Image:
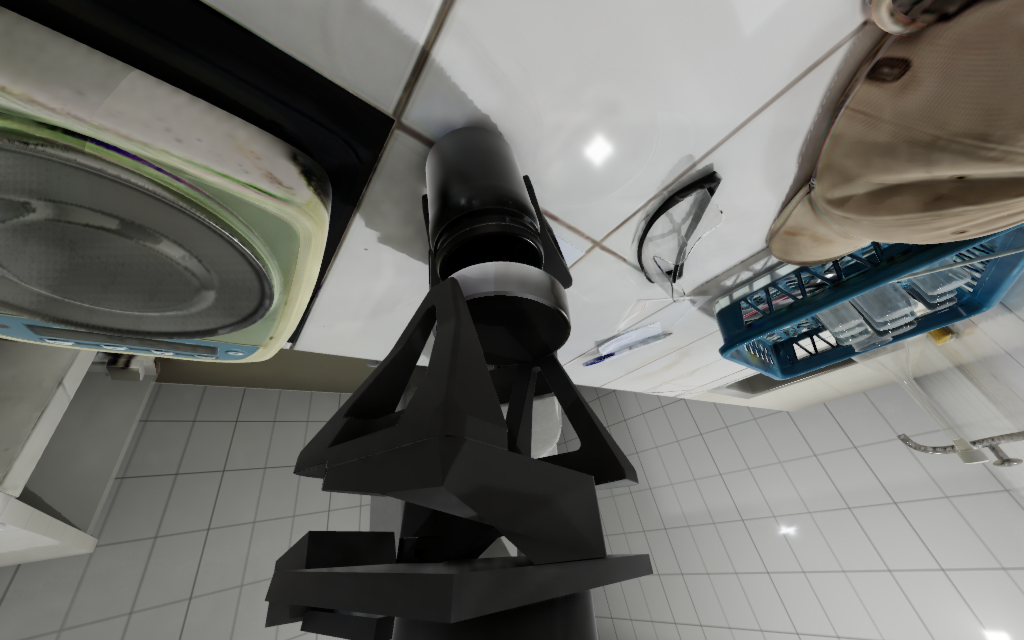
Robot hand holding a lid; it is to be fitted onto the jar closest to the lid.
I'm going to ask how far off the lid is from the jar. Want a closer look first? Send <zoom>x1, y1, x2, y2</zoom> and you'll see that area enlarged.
<zoom>370, 170, 580, 380</zoom>
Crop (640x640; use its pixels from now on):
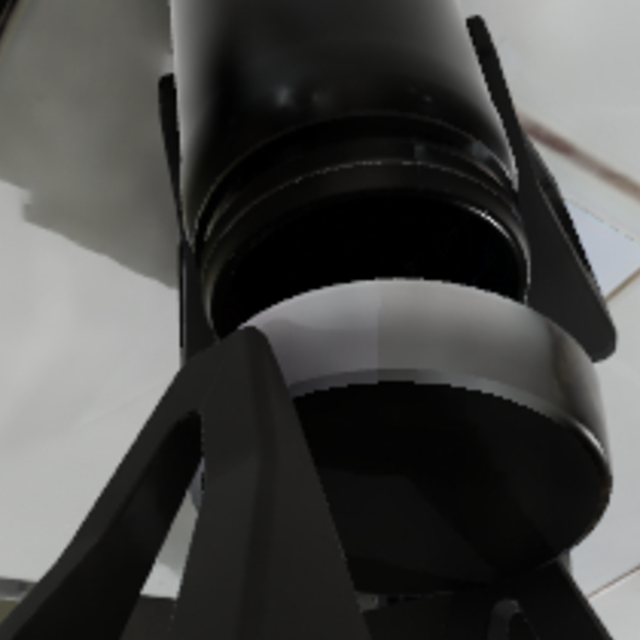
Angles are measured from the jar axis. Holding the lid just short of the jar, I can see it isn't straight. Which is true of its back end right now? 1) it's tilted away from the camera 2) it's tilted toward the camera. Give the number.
2
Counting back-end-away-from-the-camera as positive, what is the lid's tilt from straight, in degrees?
-5 degrees
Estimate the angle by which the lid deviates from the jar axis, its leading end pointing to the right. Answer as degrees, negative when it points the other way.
10
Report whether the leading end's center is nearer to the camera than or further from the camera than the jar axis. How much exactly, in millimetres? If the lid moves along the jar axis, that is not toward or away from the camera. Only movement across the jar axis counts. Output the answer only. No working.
2 mm nearer
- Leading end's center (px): (402, 419)
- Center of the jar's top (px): (373, 309)
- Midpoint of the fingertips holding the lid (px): (381, 451)
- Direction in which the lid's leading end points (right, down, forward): [-0.01, -0.82, 0.57]
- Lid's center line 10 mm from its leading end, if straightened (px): (413, 471)
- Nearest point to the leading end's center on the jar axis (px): (398, 428)
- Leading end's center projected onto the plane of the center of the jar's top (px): (377, 299)
